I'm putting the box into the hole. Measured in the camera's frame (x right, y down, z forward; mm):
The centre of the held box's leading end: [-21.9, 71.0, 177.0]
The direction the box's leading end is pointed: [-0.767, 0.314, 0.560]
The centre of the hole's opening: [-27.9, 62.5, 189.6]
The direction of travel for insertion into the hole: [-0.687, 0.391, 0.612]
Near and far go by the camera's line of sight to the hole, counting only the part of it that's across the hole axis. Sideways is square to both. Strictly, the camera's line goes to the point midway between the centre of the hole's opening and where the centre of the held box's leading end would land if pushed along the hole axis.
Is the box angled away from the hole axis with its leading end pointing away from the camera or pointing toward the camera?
toward
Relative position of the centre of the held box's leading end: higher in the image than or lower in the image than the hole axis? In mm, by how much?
lower, 13 mm
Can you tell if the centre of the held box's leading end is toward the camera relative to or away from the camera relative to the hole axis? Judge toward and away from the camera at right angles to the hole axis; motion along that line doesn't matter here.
toward
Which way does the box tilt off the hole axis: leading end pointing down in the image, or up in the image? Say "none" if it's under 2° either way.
up
